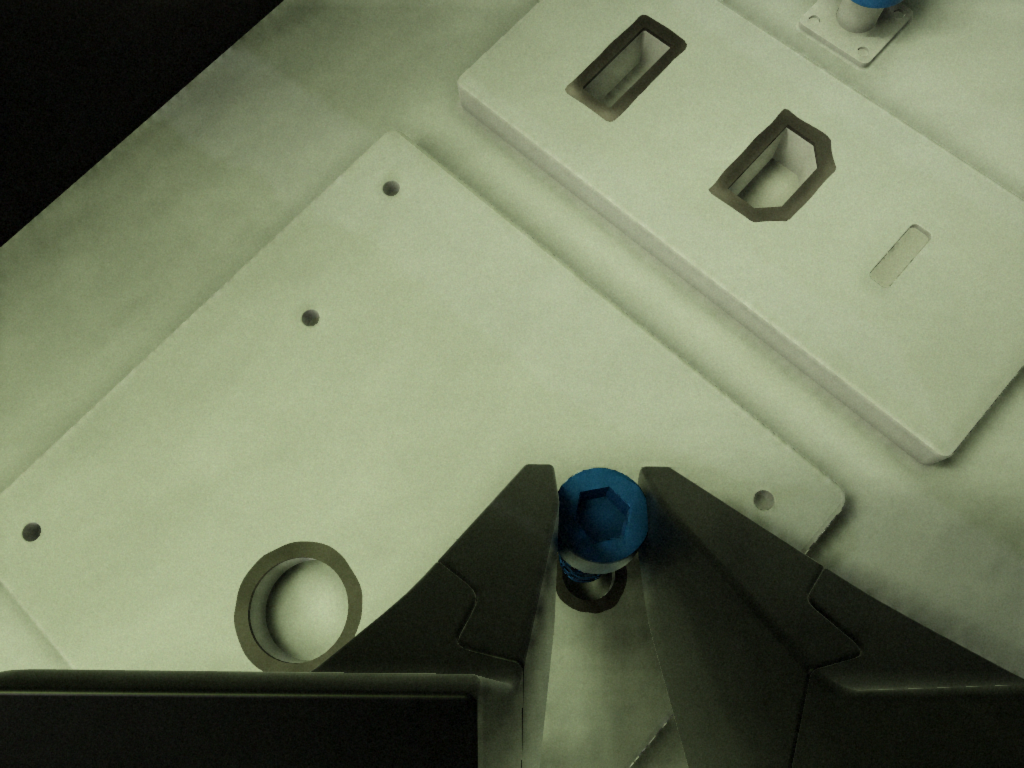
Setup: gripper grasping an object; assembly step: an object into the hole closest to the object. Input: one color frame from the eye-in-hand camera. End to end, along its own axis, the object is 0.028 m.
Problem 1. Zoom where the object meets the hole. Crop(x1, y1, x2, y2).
crop(520, 480, 650, 610)
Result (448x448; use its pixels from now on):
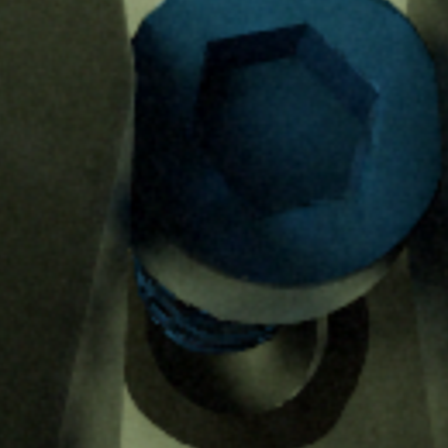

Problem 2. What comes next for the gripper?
Swing the object's top 3.8 degrees left and 7.9 degrees down in the image, pivoting on its bottom. Move the object 0.9 mm right and 2.4 mm down in the image. Then slide it straight in.

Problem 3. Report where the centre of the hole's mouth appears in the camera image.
(236, 320)

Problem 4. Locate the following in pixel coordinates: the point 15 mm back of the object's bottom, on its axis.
(248, 194)

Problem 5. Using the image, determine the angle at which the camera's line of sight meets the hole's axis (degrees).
3.1

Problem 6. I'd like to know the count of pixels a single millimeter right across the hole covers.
20.8

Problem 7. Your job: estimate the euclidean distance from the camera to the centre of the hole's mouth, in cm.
13.2 cm

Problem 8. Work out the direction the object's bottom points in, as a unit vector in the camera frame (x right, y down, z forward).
[0.00, 0.41, 0.91]

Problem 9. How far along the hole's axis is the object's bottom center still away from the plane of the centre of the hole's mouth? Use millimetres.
Unclear when looking along the axis: probably 0 to 5 mm. A look from the side would settle it.

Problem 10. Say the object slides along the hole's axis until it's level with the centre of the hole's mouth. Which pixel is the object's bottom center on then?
(217, 268)

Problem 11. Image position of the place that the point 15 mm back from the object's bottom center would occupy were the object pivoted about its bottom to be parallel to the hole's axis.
(226, 243)
